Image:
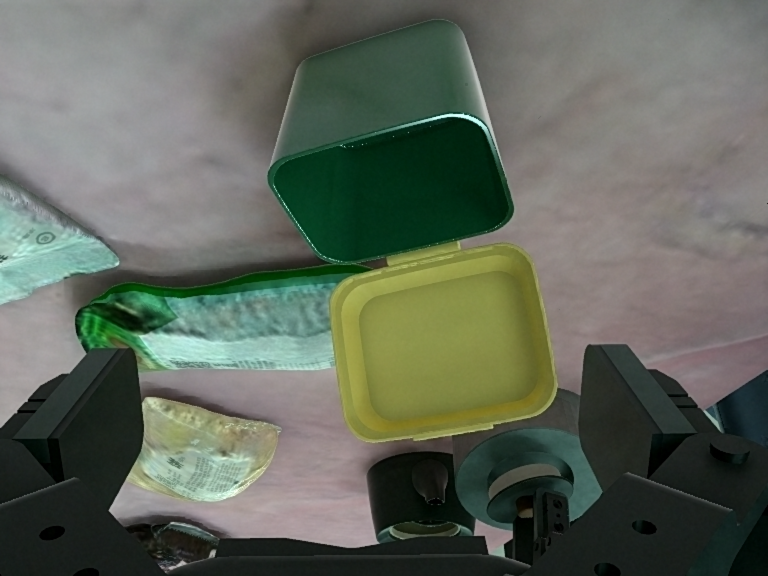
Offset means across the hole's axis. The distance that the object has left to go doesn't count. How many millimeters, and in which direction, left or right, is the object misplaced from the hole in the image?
4 mm, left
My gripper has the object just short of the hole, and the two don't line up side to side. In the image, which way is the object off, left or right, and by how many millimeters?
Left, 4 mm
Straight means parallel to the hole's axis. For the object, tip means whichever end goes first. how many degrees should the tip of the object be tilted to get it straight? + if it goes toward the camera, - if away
-16°
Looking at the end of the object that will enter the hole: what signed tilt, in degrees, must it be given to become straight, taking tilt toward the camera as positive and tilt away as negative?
-16°
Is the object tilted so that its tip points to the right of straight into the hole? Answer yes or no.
no
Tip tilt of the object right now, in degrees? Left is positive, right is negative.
+10°
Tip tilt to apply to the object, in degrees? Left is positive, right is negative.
-10°
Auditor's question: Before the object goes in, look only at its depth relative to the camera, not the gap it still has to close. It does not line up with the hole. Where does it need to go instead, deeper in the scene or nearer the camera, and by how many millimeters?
Deeper in the scene, 17 mm
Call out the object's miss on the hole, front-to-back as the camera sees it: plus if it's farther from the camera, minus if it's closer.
-17 mm
